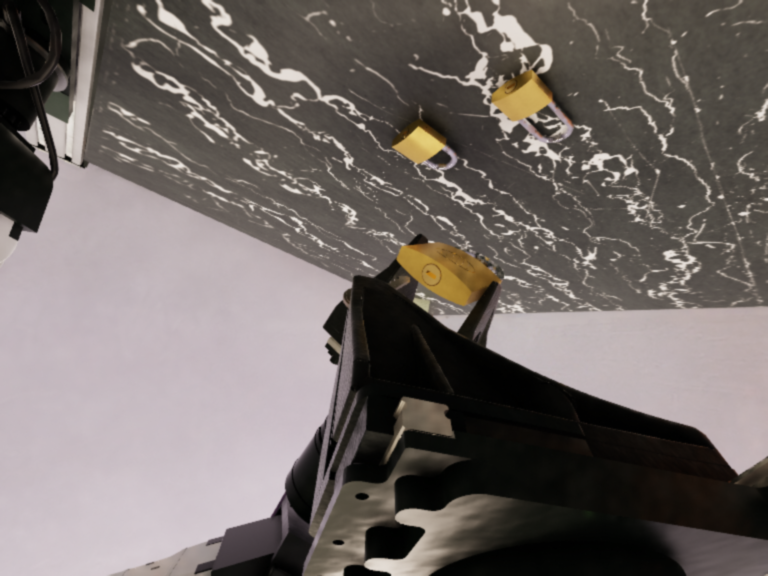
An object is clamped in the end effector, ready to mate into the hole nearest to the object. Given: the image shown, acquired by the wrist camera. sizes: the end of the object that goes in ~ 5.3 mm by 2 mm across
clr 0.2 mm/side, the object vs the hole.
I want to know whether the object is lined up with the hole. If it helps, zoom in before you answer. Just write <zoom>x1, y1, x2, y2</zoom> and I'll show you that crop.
<zoom>360, 230, 460, 330</zoom>
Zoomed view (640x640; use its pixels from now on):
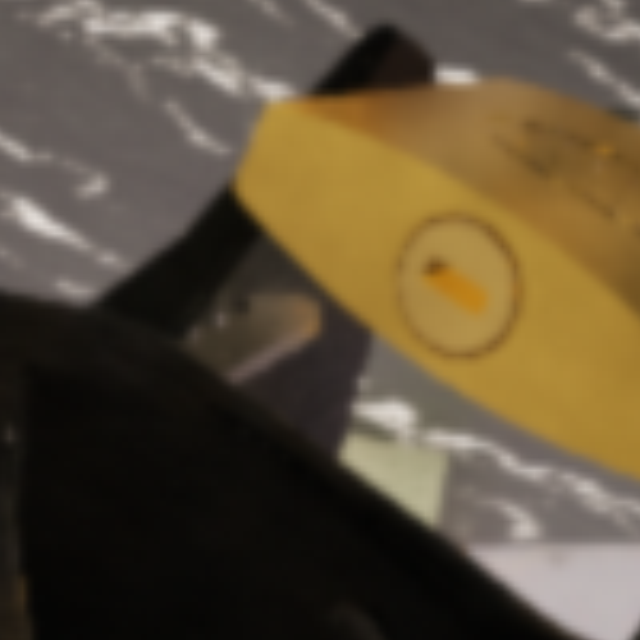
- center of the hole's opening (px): (455,286)
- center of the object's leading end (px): (309,308)
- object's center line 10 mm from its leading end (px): (237,349)
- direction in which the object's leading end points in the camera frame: [0.56, -0.31, 0.77]
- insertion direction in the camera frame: [0.63, -0.15, 0.76]
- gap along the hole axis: 22.2 mm
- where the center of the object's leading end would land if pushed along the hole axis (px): (468,274)
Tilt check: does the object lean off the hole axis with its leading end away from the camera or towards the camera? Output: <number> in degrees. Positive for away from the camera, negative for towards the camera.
2
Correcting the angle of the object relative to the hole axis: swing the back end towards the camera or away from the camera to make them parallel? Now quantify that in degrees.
away, 2°
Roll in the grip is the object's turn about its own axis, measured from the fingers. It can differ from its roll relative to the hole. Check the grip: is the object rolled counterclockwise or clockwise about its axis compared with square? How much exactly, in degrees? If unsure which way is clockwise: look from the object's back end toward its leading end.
Unclear from this view: somewhere between 11° clockwise and 17° counterclockwise. I'd look again from closer, or from another side.
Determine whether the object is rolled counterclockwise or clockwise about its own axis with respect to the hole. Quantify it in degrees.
Can't tell exactly from this view: probably between 14° clockwise and 13° counterclockwise. I'd look again from closer, or from another side.
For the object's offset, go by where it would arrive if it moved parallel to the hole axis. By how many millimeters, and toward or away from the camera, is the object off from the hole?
1.4 mm toward the camera.
